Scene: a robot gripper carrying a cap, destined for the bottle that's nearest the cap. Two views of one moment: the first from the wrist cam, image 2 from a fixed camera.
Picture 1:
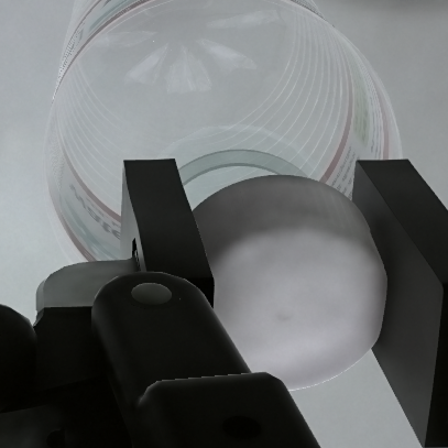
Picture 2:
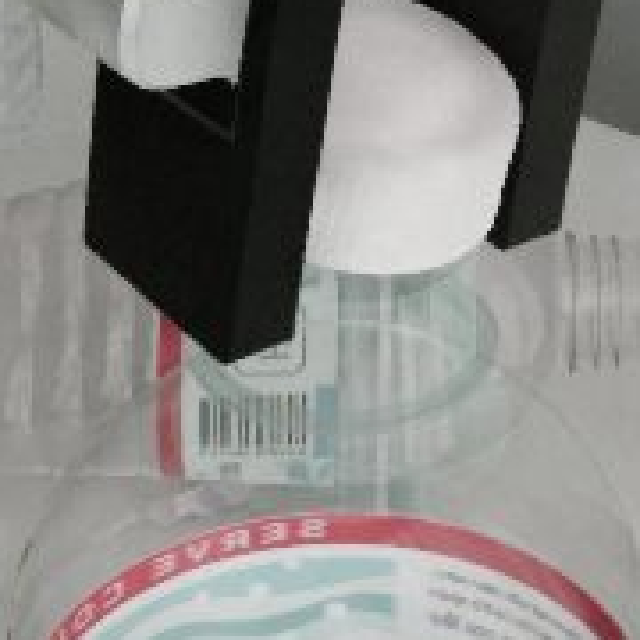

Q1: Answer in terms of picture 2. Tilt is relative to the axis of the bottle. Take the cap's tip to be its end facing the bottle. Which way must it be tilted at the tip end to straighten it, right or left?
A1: right
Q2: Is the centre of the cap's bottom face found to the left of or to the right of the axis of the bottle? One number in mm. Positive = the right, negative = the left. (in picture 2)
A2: 0.1
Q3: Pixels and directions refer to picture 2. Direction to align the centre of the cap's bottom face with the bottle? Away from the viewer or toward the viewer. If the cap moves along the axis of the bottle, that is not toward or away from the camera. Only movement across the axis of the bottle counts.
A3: Toward
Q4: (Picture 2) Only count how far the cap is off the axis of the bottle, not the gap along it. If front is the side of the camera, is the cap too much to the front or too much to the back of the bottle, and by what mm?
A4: Too much to the back, 4.1 mm.
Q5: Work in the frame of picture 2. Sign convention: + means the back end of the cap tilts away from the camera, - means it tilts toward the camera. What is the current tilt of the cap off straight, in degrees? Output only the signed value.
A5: -8
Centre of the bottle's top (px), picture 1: (237, 244)
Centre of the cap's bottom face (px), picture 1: (270, 262)
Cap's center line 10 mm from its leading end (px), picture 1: (284, 308)
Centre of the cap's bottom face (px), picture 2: (348, 170)
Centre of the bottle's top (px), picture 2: (343, 331)
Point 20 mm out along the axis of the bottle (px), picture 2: (347, 141)
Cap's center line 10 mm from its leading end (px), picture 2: (372, 83)
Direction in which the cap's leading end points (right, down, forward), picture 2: [-0.28, 0.79, 0.54]
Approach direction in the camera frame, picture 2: [-0.08, 0.88, 0.46]
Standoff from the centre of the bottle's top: 14.5 mm
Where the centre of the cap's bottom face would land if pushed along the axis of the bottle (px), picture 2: (345, 306)
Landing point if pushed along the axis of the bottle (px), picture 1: (257, 224)
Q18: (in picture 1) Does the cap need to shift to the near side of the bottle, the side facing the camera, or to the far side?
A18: far
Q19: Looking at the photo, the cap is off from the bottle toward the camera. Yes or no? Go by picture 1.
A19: Yes
